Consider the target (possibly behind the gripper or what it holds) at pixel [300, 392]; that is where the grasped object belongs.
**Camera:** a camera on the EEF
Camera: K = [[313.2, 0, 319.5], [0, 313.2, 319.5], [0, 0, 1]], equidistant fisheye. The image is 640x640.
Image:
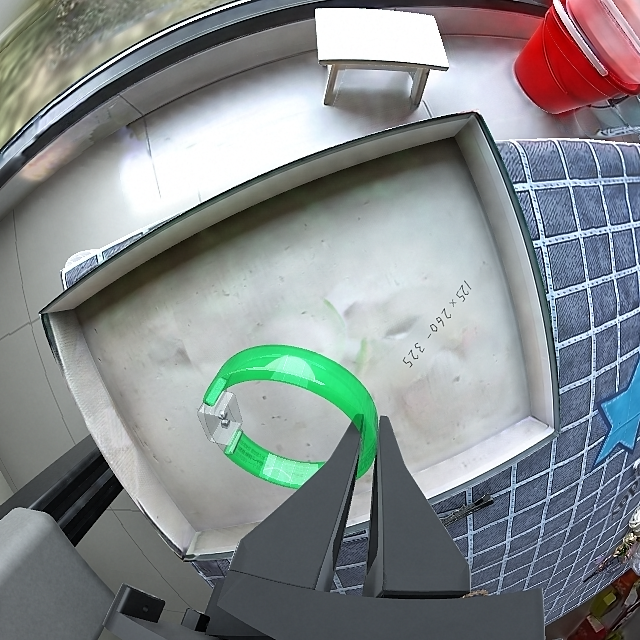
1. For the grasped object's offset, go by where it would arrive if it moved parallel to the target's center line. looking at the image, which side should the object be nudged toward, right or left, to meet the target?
right
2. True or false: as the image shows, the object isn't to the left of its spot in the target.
False
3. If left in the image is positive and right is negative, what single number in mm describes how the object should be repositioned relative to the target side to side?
-1.1 mm
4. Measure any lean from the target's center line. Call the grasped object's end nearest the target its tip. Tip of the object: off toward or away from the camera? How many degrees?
Toward, 25°
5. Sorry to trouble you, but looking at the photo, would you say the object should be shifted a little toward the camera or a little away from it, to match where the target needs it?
toward
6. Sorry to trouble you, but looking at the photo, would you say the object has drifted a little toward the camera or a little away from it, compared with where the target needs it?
away
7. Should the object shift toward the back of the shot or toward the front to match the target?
Toward the front
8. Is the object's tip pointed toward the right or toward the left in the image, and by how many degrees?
Toward the right, 6°
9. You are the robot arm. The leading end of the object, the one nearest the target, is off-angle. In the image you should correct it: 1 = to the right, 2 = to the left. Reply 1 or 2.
2
